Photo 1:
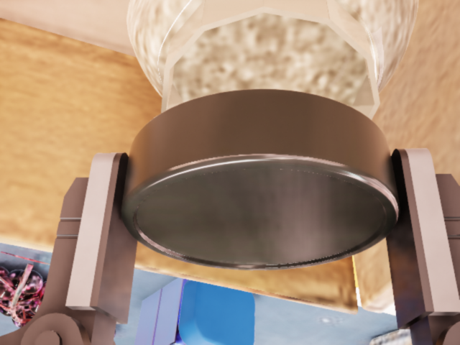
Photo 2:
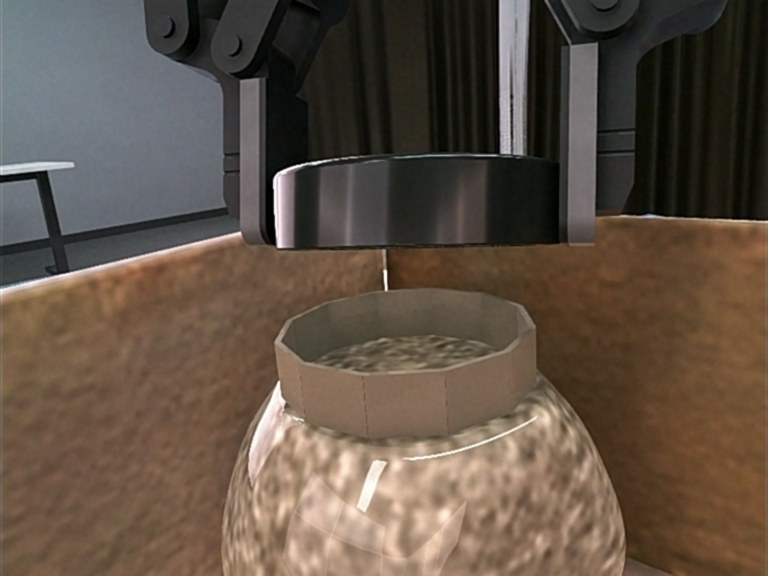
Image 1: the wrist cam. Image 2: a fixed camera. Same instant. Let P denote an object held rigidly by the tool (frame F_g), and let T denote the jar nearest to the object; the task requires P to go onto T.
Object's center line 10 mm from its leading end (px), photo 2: (418, 204)
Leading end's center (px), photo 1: (257, 169)
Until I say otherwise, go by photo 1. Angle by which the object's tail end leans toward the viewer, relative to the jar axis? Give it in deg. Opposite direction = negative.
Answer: -12.8
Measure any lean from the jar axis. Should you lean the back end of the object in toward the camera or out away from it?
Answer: toward
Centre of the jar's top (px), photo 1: (267, 108)
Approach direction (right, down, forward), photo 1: [0.05, -0.74, 0.67]
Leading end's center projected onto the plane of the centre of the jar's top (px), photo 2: (423, 313)
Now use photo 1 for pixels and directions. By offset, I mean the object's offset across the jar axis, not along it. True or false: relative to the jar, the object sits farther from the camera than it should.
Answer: True
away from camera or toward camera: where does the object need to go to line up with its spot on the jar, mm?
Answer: toward camera, 7 mm
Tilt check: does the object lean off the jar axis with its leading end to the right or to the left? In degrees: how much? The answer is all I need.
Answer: 1.2° left
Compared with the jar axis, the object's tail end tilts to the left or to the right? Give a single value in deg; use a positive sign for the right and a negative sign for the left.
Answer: +1.2
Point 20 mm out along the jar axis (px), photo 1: (268, 162)
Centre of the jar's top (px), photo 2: (403, 322)
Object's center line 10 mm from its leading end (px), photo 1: (258, 204)
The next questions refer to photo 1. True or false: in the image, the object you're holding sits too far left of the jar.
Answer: True
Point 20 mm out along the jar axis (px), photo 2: (397, 237)
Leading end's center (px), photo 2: (419, 247)
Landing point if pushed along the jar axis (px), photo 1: (258, 128)
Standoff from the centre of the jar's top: 16 mm
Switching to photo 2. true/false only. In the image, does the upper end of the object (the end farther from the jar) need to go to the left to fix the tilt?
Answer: true
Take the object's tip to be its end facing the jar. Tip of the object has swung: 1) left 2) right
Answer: 1
